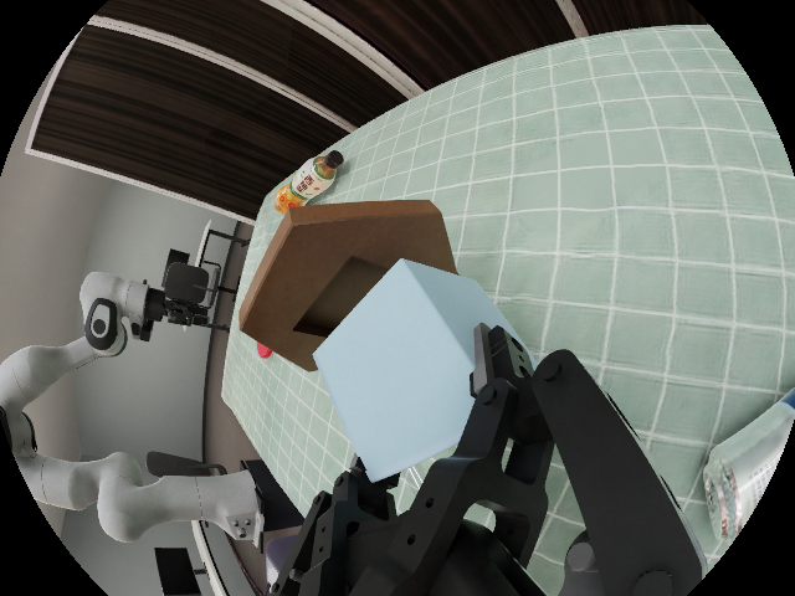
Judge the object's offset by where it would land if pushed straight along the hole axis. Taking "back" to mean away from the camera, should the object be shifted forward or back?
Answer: back
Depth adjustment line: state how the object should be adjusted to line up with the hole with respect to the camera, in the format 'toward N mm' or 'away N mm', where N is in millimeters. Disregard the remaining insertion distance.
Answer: away 27.1 mm
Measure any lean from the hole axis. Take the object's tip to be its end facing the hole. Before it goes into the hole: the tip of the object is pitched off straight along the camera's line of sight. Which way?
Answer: Toward the lens
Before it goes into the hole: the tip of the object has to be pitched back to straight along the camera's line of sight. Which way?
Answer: Away from the lens
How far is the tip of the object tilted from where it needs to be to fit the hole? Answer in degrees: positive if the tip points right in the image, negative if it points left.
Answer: -4°
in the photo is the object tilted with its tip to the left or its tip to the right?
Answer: left
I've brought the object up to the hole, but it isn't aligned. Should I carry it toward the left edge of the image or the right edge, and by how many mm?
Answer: The left edge, 17.5 mm
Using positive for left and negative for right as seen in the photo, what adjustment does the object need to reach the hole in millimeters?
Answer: +17.5 mm
